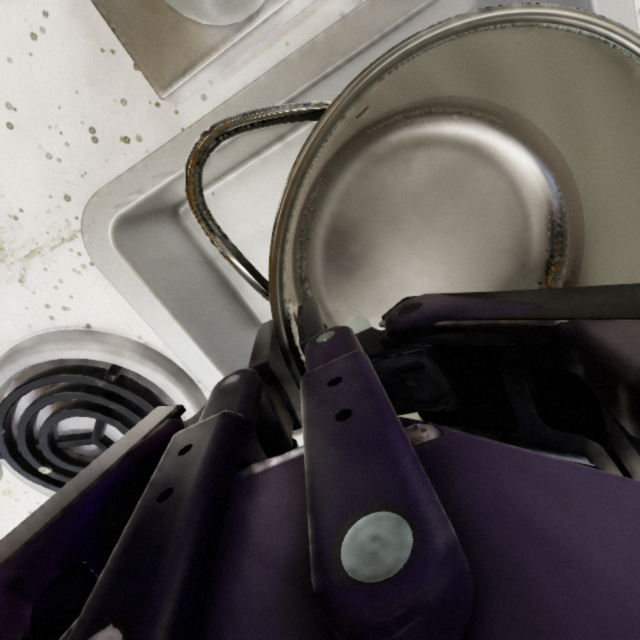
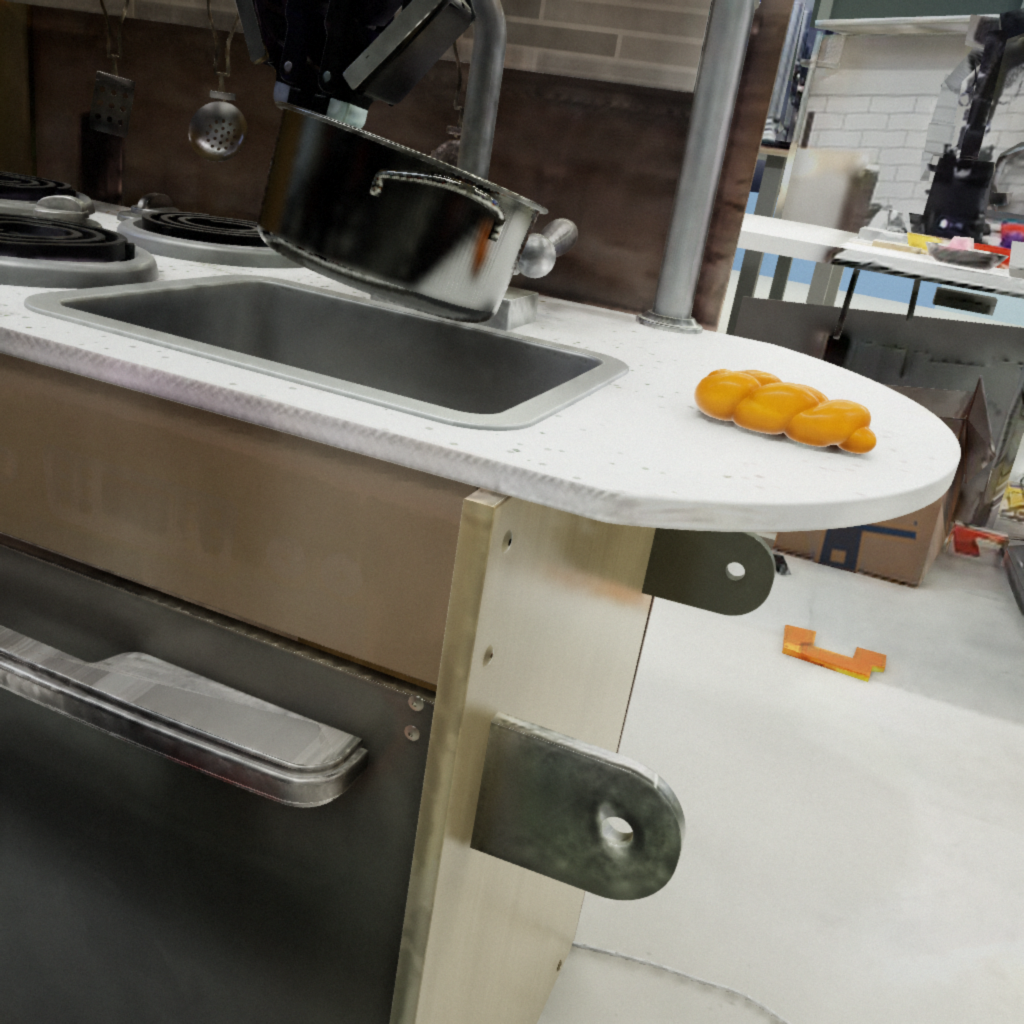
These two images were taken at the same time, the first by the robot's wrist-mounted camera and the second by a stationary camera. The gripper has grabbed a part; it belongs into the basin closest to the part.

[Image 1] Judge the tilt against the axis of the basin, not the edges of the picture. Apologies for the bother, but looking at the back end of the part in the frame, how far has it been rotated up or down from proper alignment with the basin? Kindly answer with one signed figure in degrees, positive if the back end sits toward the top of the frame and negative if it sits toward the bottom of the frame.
+13°
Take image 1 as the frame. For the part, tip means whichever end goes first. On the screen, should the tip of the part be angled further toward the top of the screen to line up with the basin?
Yes
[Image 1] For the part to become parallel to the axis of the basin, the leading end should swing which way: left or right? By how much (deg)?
Right, 3°
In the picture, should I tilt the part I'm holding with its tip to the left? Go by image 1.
No
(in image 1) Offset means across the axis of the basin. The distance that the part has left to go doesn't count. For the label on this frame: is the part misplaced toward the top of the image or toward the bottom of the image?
Top
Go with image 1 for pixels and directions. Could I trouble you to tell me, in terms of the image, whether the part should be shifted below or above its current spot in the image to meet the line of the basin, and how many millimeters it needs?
Below, 4.7 mm
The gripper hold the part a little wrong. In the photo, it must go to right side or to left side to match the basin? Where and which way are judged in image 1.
Left side
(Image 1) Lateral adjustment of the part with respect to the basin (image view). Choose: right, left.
Left
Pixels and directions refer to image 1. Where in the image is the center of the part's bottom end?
[427, 258]
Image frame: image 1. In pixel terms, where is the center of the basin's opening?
[385, 252]
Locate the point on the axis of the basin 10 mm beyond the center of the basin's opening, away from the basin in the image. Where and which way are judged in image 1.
[389, 258]
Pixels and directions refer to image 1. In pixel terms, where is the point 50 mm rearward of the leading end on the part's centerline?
[485, 272]
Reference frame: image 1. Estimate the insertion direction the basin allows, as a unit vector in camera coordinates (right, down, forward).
[-0.03, -0.45, 0.89]
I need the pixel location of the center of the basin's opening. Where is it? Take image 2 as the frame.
[348, 332]
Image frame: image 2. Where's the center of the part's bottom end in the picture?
[374, 285]
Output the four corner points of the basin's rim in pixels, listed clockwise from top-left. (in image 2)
[43, 300], [258, 277], [611, 359], [488, 418]
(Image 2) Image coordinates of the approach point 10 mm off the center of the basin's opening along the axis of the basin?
[350, 312]
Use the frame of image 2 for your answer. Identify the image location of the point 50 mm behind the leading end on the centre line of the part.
[408, 182]
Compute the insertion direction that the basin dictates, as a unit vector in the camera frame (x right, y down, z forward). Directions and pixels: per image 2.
[-0.15, 0.92, 0.36]
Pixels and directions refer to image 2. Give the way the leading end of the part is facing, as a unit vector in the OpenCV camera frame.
[-0.35, 0.90, 0.26]
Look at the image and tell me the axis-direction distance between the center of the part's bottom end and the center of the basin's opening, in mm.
25.9 mm
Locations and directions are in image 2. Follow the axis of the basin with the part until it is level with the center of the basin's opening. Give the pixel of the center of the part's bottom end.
[369, 338]
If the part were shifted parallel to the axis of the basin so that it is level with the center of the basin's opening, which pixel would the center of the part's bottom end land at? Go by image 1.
[412, 242]
